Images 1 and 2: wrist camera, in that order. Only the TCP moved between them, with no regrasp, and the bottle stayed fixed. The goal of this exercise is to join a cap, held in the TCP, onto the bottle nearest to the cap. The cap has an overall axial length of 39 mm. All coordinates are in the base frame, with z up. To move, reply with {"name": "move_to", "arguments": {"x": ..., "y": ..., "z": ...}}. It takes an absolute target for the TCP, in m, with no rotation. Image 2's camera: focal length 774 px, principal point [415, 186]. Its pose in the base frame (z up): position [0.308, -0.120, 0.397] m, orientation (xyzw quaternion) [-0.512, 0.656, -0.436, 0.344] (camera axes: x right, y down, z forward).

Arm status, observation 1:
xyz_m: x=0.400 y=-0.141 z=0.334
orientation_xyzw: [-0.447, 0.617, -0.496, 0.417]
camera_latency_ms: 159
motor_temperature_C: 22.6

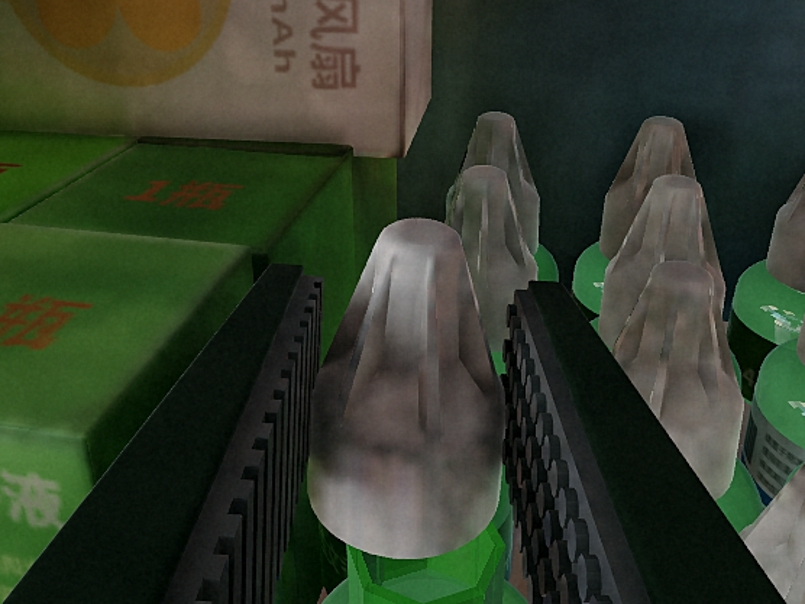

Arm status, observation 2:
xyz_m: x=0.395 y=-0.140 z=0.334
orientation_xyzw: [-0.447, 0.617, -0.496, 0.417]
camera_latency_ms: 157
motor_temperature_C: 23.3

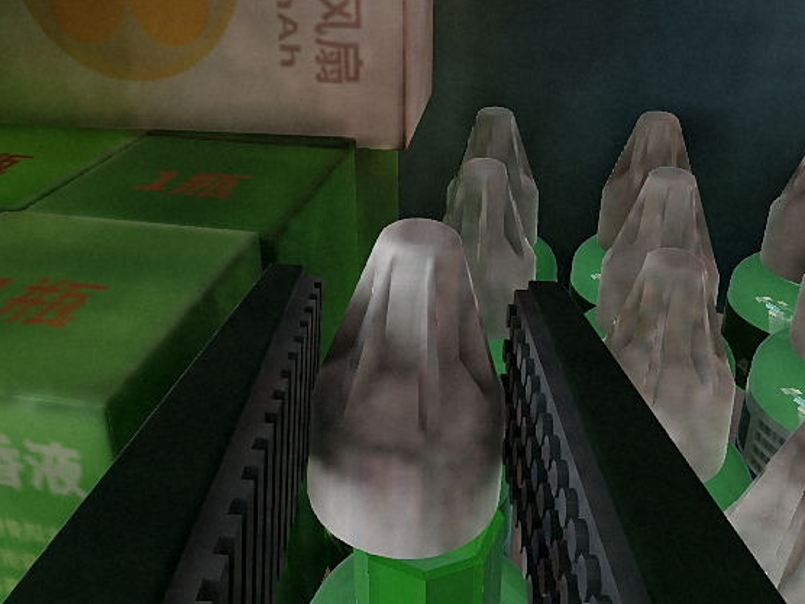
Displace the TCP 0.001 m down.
{"name": "move_to", "arguments": {"x": 0.395, "y": -0.140, "z": 0.333}}

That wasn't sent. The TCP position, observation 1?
x=0.400 y=-0.141 z=0.334

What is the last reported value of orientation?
[-0.447, 0.617, -0.496, 0.417]
